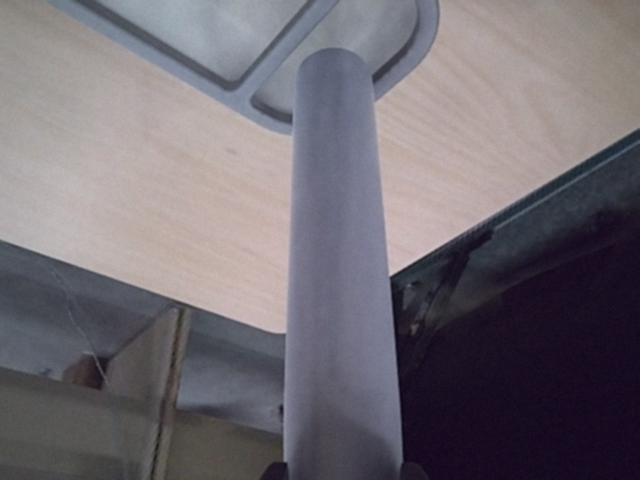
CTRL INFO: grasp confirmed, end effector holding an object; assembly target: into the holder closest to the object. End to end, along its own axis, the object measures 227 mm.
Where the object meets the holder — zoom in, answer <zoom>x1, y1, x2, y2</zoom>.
<zoom>110, 0, 450, 340</zoom>
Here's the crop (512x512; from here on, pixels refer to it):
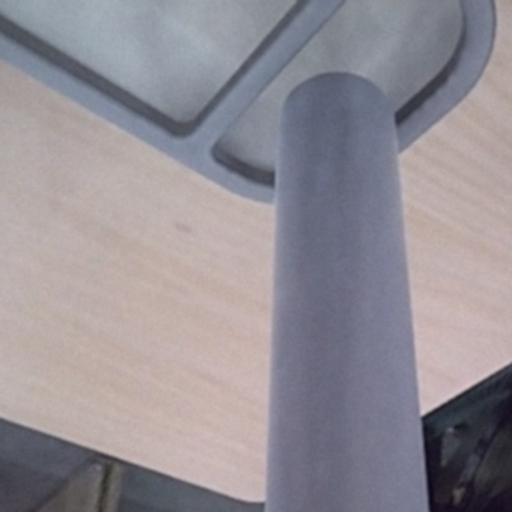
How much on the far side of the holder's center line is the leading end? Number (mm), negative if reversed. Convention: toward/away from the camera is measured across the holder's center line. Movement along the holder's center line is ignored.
+2.0
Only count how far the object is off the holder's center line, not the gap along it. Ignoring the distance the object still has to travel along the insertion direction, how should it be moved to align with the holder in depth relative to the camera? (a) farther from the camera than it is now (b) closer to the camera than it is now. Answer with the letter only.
b
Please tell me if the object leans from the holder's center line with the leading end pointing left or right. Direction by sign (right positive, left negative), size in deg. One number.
-1
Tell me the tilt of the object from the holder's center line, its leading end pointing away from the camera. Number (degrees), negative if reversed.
+1
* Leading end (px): (336, 117)
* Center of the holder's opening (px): (344, 98)
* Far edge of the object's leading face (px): (336, 161)
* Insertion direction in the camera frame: [0.02, -0.81, 0.58]
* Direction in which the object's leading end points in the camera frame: [0.00, -0.80, 0.59]
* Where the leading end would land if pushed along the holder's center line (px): (336, 105)
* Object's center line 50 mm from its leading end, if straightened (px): (334, 298)
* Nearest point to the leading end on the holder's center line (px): (344, 109)
